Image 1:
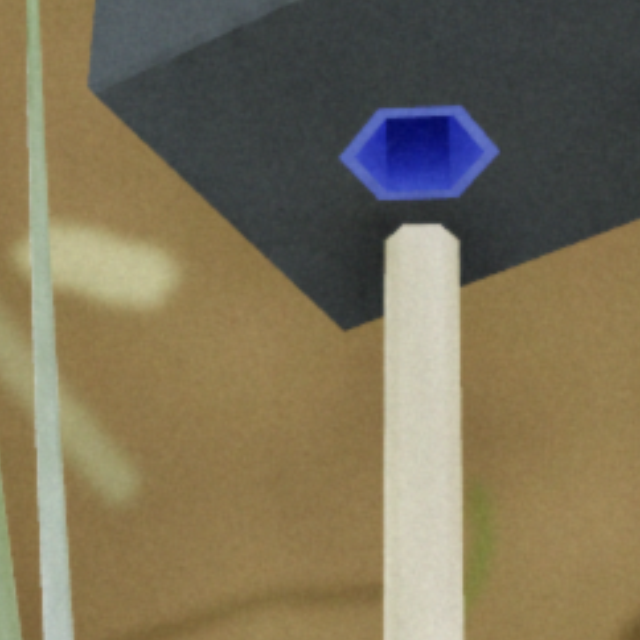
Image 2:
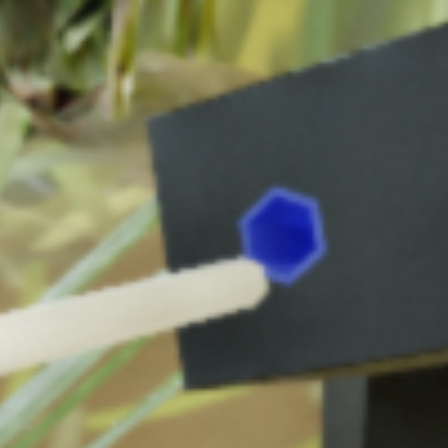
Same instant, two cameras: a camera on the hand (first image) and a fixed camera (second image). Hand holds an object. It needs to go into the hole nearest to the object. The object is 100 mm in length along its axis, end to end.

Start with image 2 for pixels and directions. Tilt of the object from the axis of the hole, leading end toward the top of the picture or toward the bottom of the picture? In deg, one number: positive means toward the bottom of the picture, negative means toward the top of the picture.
-9.1

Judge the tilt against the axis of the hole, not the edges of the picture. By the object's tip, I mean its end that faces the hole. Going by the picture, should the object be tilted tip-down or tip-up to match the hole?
tip-down

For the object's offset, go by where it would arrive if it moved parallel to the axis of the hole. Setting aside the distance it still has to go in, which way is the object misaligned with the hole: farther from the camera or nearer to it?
Farther

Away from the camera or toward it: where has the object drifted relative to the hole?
Away from it

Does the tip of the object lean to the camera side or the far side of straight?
It leans to the camera side, by 3.9°.

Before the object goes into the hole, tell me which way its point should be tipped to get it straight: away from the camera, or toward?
Away

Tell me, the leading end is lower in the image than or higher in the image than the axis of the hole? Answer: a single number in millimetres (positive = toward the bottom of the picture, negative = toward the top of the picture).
4.5

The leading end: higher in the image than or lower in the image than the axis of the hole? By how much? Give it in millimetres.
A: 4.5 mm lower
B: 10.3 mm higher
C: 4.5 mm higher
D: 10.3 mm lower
A

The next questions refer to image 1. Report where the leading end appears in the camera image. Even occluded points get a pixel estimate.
[421, 240]

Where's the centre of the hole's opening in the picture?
[419, 154]

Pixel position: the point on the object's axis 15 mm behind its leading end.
[423, 449]

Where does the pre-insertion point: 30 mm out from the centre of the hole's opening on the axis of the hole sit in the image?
[427, 552]

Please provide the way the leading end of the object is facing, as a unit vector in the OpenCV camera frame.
[-0.01, -0.93, 0.37]

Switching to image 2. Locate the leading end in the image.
[248, 281]

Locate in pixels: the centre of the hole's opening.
[281, 236]

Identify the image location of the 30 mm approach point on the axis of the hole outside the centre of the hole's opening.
[81, 228]

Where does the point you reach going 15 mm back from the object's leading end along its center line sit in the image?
[145, 307]

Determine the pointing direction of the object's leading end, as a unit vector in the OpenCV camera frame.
[0.73, -0.17, 0.66]

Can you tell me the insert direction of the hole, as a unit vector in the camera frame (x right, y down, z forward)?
[0.69, -0.02, 0.72]

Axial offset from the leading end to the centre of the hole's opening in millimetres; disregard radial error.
3.3 mm

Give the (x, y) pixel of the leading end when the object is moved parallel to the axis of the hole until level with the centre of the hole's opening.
[267, 281]

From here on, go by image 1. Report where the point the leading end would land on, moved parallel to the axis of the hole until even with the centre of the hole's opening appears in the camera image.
[421, 202]
